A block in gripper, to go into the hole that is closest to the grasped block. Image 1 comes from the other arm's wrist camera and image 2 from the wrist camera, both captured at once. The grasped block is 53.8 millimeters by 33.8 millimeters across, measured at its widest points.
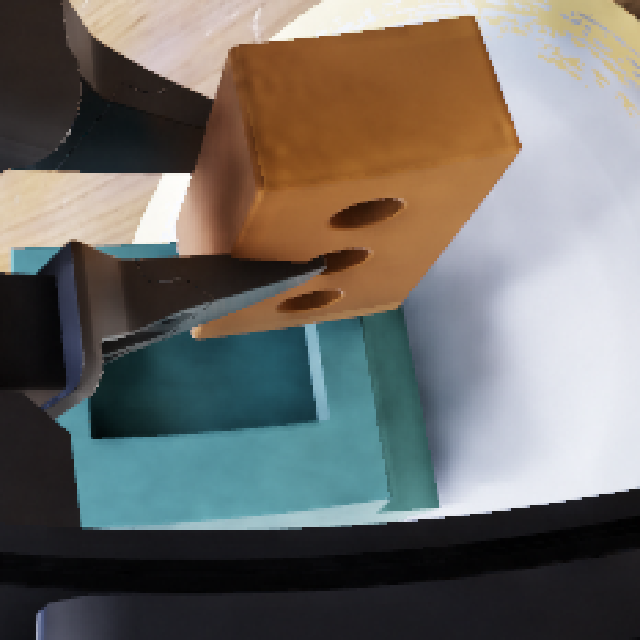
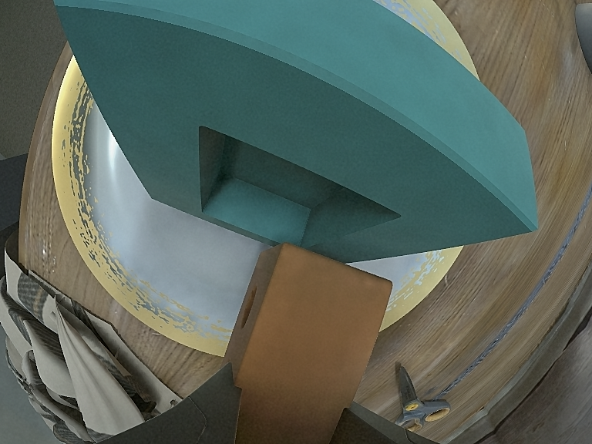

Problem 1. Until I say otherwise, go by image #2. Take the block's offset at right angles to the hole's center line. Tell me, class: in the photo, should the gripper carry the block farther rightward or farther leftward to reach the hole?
It should carry it farther leftward.
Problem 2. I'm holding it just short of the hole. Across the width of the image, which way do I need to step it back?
To the left.
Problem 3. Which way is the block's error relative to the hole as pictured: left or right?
Right
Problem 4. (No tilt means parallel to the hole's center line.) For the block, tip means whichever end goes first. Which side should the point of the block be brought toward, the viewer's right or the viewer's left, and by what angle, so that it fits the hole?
The viewer's left, 2°
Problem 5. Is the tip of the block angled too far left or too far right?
Too far right
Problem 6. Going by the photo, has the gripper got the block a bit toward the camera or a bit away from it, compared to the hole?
A bit away from the camera, 28.1 mm.
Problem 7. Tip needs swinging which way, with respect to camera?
Away from the camera.
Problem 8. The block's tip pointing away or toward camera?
toward
